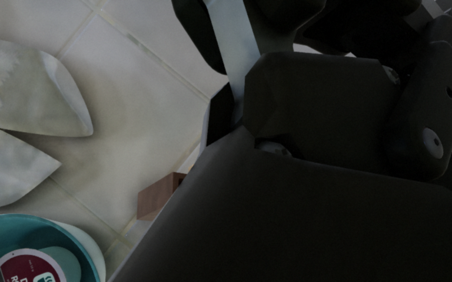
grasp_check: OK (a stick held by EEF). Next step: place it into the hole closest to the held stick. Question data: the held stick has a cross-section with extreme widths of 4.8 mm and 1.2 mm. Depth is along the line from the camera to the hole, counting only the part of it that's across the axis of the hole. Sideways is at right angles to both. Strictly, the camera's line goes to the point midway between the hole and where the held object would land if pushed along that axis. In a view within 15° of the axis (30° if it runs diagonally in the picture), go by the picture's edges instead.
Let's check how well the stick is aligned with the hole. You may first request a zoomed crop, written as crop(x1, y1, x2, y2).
crop(150, 110, 250, 210)
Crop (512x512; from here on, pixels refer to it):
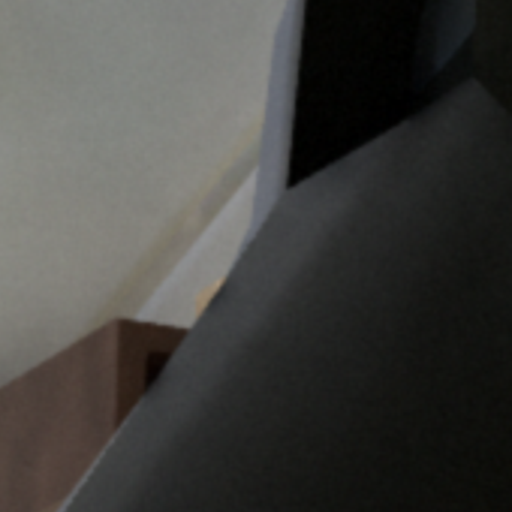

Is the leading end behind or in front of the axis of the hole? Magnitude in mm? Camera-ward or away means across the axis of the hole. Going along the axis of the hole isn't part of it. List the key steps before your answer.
Leading end at [200, 314], hole at [161, 384]
Gap along the axis ≈ 7.0 mm
Pushed straight in, it lands at [172, 330]
Its miss has a component of 35.8 px away from the viewer
Scale that way ≈ 7.87 px/mm
Offset = 35.8 / 7.87 = 4.5 mm
Final answer: Behind, 4.5 mm

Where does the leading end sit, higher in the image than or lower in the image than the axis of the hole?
Higher

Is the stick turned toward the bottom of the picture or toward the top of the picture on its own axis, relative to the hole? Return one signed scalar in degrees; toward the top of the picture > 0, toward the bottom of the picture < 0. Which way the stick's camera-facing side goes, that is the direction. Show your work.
Across its leading end, its midline runs from [198, 294] to [203, 335]
Matched to the hole, that would run from [200, 294] to [201, 334]
So it's rolled about 5° toward the bottom of the picture
Final answer: -5

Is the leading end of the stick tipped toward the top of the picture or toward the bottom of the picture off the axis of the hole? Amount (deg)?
Hard to tell from this view: probably between 26 degrees up and 7 degrees down. A closer look or another angle would help.
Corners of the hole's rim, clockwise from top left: [146, 349], [177, 354], [176, 418], [144, 414]
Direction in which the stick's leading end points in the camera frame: [-0.61, 0.36, 0.71]
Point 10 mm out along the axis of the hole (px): [202, 362]
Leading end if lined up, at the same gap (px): [189, 369]
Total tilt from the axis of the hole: 8 degrees
